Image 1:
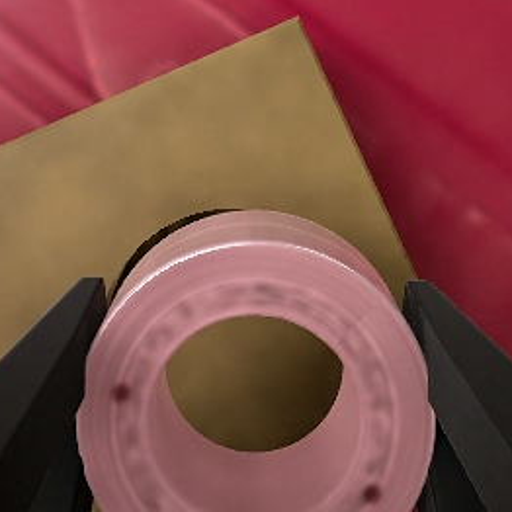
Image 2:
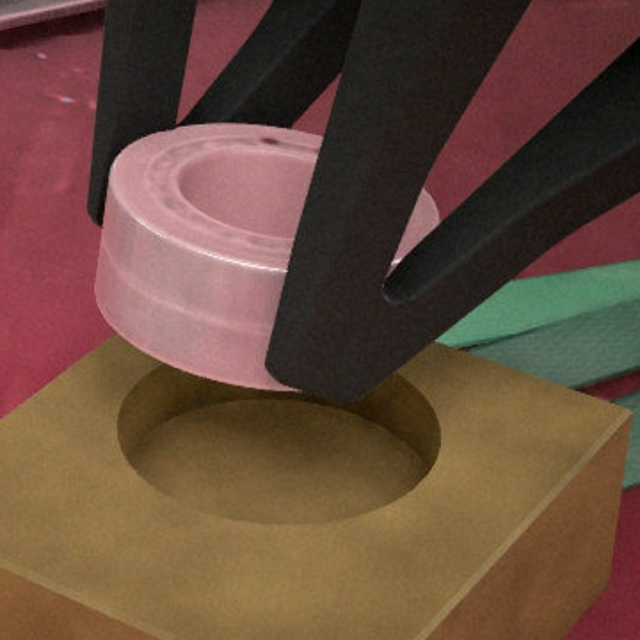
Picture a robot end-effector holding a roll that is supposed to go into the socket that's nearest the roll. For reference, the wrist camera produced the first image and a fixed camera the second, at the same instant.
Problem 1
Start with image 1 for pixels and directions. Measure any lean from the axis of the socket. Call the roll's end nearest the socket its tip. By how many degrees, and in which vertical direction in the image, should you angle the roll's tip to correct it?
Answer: 8° down

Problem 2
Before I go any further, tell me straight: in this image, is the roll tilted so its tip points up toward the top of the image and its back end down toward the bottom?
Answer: Yes

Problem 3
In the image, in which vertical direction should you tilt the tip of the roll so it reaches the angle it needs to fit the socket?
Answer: Down

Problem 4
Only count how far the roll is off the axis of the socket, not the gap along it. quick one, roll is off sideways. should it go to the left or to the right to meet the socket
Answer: to the left

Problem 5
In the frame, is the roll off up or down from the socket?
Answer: up

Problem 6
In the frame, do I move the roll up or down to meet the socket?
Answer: down
